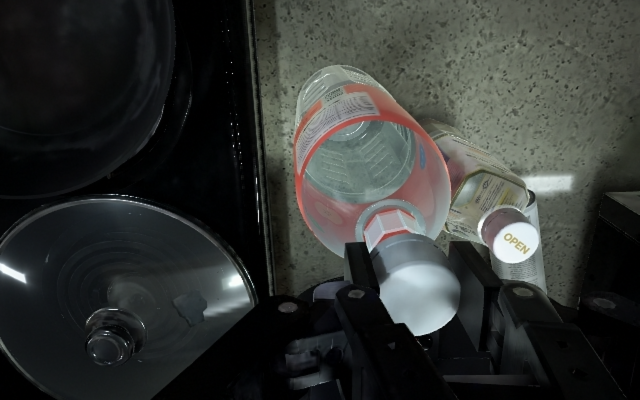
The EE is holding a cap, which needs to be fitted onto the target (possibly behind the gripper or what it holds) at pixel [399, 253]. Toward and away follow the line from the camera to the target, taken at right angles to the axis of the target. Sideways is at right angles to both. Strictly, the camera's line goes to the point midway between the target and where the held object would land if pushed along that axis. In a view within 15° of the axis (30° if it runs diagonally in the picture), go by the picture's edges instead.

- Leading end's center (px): (405, 269)
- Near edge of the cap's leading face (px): (391, 235)
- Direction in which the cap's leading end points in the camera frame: [-0.04, -0.40, 0.92]
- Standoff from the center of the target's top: 2.14 cm
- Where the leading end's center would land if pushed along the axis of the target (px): (394, 242)
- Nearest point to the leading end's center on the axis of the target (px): (410, 281)
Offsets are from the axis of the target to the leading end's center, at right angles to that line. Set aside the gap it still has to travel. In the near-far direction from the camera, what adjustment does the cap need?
Move it farther from the camera.
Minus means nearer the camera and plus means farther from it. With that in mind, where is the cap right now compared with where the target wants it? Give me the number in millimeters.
-5.8 mm
